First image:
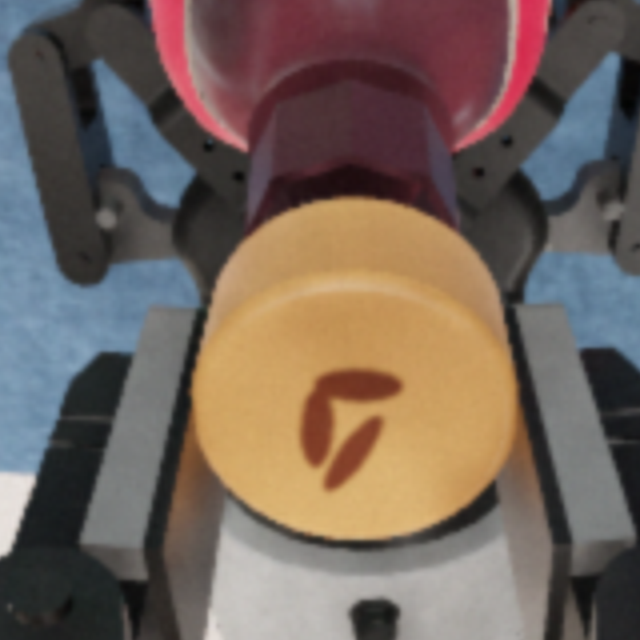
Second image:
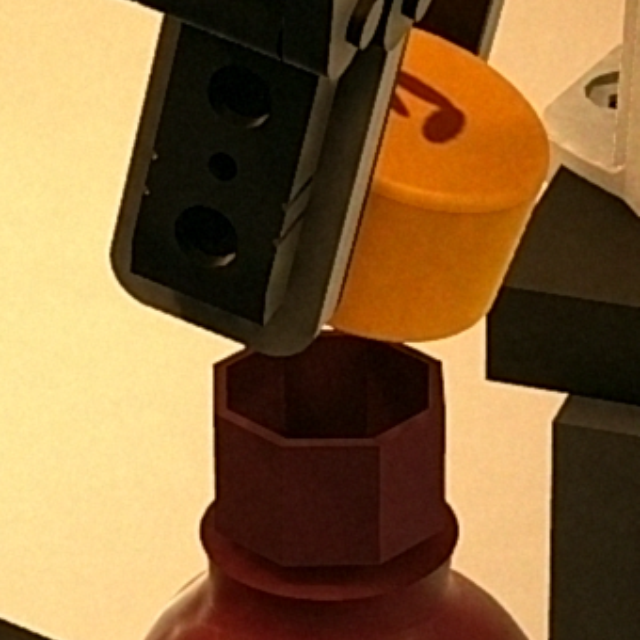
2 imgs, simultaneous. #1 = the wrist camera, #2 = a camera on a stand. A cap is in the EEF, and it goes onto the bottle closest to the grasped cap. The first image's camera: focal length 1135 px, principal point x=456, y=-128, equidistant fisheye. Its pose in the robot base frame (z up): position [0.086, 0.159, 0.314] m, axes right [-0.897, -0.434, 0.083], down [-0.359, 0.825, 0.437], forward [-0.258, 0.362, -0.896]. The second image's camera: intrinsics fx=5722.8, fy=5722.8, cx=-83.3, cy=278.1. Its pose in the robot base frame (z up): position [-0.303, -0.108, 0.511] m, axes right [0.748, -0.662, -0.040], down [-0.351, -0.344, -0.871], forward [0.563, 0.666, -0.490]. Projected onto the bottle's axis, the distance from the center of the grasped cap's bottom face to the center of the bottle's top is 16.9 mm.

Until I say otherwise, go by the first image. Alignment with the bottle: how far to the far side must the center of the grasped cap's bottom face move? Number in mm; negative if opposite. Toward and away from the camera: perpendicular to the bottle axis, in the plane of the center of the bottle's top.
+2.5
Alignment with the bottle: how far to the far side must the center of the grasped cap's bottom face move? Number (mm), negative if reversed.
+2.5
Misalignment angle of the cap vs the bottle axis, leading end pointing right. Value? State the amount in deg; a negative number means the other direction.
+1
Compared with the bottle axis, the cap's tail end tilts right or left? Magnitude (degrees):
1° left
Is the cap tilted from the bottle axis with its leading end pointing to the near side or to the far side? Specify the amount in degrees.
20° to the far side
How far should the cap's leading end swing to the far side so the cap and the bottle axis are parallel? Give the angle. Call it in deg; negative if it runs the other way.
-20
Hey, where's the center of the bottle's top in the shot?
x=352, y=235
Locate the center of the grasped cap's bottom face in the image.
x=356, y=329
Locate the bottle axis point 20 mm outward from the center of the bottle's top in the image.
x=355, y=366
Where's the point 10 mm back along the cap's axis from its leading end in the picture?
x=355, y=377
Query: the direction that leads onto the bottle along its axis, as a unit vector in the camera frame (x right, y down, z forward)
[-0.08, -0.44, 0.90]
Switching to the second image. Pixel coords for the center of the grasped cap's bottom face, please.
x=349, y=245
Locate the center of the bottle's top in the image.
x=328, y=386
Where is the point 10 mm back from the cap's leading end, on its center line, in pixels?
x=383, y=167
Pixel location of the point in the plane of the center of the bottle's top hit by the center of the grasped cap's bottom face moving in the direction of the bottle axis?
x=350, y=391
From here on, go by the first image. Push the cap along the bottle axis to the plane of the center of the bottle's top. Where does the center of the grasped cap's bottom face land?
x=354, y=219
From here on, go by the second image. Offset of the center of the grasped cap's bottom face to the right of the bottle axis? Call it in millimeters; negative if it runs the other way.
+2.2
